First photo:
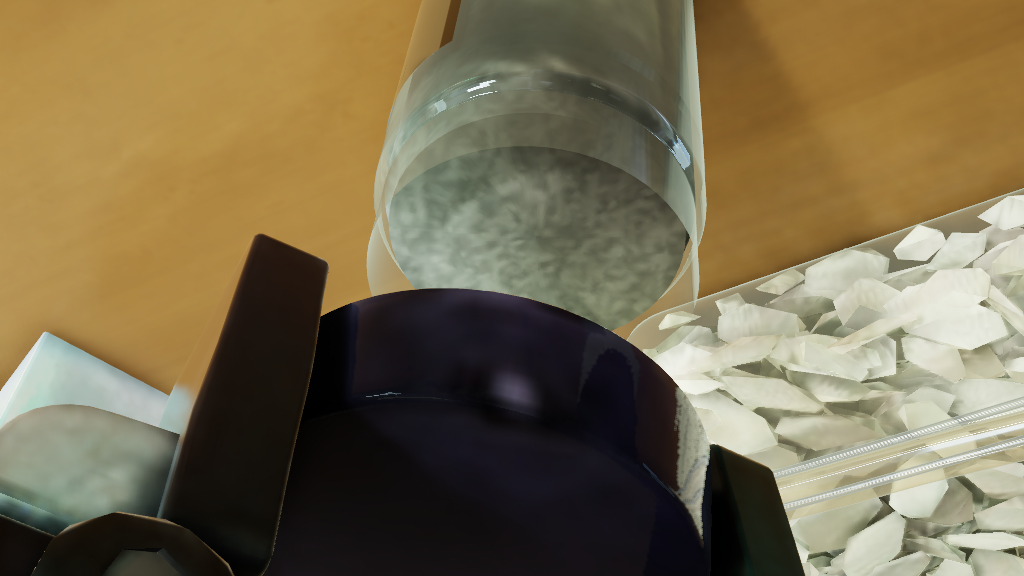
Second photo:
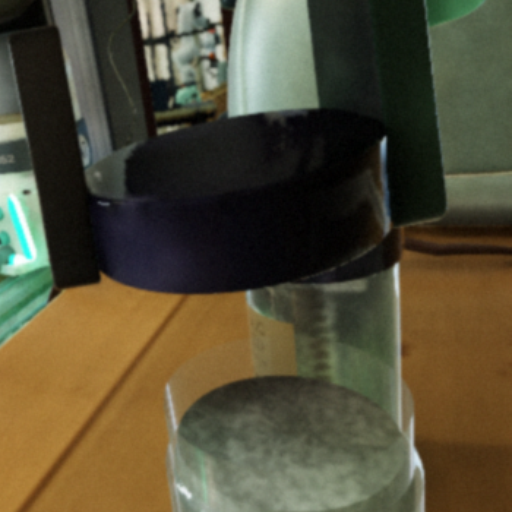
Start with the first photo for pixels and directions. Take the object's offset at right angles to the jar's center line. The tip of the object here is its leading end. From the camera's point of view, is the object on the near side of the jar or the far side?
The near side.
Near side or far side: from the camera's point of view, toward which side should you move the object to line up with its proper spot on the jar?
Far side
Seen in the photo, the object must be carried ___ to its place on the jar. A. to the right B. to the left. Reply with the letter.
A
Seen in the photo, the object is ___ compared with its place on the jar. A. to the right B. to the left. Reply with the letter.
B
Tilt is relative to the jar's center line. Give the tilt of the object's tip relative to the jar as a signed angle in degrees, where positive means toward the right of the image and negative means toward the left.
+3°
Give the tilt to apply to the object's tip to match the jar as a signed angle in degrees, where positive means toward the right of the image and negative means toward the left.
-3°
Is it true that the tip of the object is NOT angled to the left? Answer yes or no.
yes
